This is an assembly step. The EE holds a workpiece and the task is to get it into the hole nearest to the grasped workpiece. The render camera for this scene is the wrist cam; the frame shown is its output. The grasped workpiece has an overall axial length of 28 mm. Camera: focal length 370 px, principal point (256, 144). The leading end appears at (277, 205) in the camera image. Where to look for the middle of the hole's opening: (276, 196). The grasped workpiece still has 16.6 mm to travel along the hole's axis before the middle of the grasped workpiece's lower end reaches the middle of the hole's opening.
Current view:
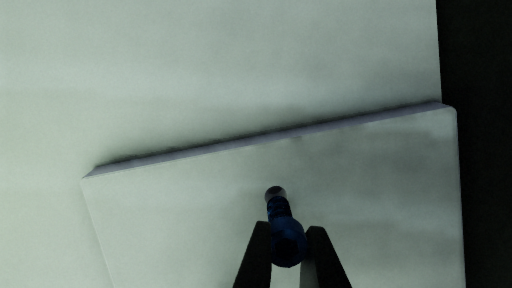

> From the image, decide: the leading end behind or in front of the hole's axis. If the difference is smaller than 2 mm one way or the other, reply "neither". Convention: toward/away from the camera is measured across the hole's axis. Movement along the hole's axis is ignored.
In front
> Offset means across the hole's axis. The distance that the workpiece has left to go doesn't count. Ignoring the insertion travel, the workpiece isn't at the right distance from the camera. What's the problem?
It's too close to the camera.
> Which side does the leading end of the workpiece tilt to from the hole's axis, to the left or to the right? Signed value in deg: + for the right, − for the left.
1
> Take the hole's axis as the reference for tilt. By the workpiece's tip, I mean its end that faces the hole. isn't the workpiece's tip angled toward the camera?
yes
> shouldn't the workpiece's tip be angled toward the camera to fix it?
no
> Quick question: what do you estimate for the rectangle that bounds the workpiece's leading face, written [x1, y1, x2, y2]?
[266, 195, 289, 215]
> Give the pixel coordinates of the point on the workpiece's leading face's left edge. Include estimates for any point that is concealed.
(266, 208)
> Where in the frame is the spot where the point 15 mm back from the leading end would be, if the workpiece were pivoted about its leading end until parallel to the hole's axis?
(282, 224)
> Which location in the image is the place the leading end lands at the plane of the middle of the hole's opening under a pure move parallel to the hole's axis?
(274, 188)
